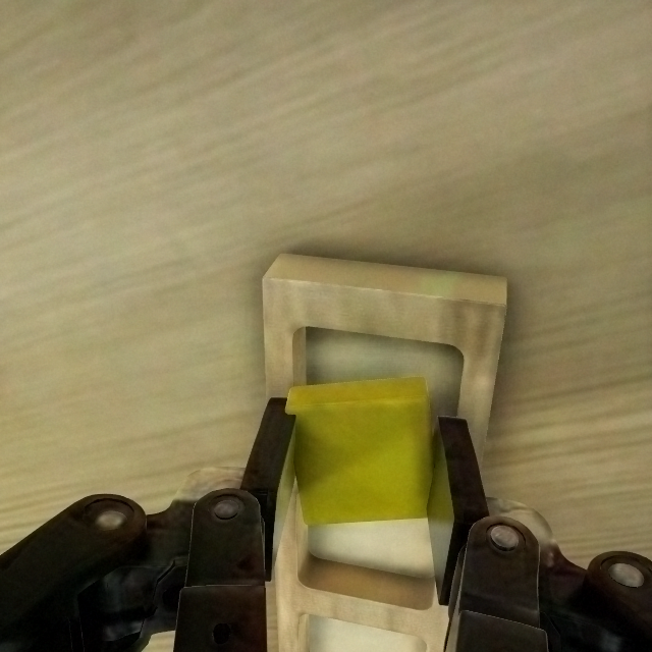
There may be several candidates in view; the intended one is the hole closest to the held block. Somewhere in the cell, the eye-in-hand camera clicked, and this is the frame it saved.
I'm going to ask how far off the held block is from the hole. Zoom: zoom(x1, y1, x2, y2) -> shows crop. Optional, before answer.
zoom(190, 180, 510, 500)
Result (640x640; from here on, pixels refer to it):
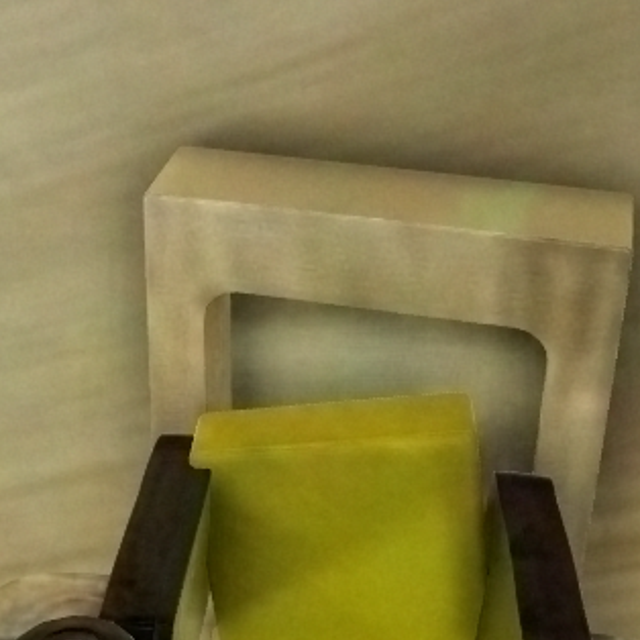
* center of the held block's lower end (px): (347, 518)
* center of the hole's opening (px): (365, 450)
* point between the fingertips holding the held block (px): (347, 522)
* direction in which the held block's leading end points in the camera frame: [0.06, -0.38, 0.92]
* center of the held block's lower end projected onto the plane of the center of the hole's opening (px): (354, 492)
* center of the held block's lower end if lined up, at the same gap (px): (358, 476)
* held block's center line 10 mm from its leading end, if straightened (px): (330, 573)
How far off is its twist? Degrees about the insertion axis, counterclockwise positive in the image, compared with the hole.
+9
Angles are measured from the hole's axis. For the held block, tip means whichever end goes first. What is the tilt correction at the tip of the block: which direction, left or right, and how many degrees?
Right, 8°
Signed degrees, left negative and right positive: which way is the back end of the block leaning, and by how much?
+8°
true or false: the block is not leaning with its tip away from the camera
false
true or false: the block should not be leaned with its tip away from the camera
true
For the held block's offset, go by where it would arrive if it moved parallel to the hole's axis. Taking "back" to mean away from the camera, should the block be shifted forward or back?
forward
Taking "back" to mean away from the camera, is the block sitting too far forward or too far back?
too far back
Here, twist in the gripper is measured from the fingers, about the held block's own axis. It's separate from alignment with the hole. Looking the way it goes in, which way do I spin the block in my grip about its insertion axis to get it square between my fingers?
Clockwise
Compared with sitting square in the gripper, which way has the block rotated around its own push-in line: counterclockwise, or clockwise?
It has rotated counterclockwise, by 12 degrees.
